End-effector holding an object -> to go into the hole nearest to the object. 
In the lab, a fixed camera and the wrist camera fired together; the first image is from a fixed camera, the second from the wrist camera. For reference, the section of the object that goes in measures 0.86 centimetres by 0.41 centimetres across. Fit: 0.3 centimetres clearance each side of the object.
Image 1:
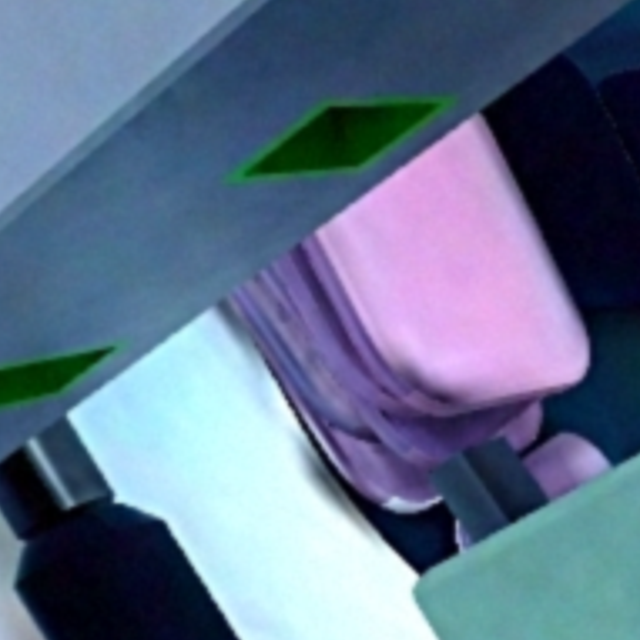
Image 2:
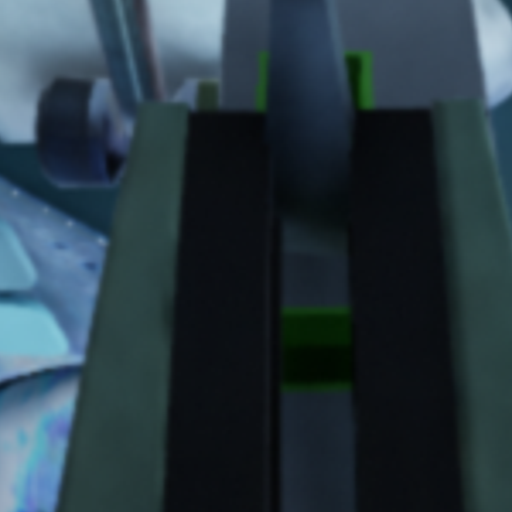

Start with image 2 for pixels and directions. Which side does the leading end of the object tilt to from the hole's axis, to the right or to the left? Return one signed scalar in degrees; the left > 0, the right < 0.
-1

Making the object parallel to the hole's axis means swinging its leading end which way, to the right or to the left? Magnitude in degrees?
left, 1°

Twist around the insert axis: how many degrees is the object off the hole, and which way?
7°, clockwise

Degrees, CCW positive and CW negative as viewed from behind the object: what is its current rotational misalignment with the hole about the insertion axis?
-7°

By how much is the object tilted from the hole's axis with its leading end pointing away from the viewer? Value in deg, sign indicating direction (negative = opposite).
6

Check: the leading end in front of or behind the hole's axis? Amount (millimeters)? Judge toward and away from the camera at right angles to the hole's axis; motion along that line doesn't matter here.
behind, 4.8 mm

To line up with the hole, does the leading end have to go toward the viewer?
yes

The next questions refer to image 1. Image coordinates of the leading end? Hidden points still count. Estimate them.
[465, 454]

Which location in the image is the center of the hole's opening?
[344, 138]

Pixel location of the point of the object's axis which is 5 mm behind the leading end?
[501, 506]

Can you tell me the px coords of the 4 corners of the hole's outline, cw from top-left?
[239, 176], [328, 106], [443, 103], [359, 166]

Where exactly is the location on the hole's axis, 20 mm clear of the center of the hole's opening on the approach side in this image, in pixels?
[478, 379]

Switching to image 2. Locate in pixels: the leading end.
[318, 239]

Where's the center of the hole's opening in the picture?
[322, 348]

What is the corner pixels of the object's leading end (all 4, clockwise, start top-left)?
[284, 220], [355, 226], [352, 257], [280, 251]

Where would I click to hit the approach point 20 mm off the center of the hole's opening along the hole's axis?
[320, 292]

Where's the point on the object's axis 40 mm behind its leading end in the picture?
[306, 68]

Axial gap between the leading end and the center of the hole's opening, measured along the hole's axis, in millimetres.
24.5 mm

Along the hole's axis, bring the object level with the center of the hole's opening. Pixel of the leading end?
[319, 315]

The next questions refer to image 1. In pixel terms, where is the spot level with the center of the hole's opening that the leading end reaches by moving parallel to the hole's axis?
[305, 169]
